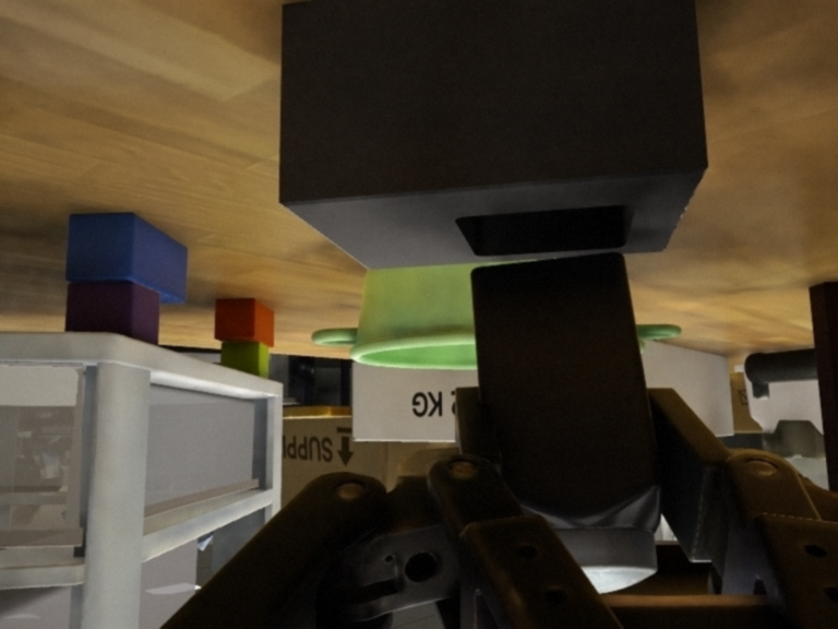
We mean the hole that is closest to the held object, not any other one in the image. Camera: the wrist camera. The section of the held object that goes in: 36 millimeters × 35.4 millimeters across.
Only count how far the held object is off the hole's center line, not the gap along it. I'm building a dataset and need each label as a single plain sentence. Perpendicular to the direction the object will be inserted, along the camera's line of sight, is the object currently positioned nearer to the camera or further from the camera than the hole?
It is positioned further from the camera.
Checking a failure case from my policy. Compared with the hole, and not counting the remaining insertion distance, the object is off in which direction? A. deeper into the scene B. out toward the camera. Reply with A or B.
A
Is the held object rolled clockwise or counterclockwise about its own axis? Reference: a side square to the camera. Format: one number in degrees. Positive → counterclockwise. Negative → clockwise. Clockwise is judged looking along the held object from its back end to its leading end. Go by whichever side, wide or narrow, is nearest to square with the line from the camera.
0.6
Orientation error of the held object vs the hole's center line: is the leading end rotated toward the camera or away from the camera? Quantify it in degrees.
Away, 14.8 degrees
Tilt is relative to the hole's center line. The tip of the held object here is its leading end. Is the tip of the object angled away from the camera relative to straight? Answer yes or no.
yes
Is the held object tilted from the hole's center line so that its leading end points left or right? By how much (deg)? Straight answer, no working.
Left, 2.6 degrees
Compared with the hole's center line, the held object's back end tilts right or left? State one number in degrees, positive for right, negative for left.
2.6
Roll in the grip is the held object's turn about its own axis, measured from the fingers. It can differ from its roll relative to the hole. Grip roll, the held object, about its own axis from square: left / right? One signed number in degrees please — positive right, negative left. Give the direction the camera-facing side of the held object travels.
-11.4
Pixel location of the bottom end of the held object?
(548, 290)
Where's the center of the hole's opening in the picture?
(546, 233)
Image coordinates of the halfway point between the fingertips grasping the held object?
(559, 424)
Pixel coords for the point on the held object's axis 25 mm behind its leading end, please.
(557, 385)
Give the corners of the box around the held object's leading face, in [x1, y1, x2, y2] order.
[468, 249, 624, 324]
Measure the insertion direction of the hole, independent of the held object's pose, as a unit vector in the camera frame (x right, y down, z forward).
[-0.01, -0.99, 0.15]
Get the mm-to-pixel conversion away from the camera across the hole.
1.1
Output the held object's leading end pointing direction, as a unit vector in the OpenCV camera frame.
[-0.01, -0.91, 0.40]
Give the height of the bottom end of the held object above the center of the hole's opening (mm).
12.4 mm
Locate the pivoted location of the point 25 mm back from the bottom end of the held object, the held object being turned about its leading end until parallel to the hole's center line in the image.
(553, 390)
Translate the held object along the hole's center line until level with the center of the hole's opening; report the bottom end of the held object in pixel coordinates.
(546, 242)
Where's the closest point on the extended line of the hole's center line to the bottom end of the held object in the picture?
(548, 284)
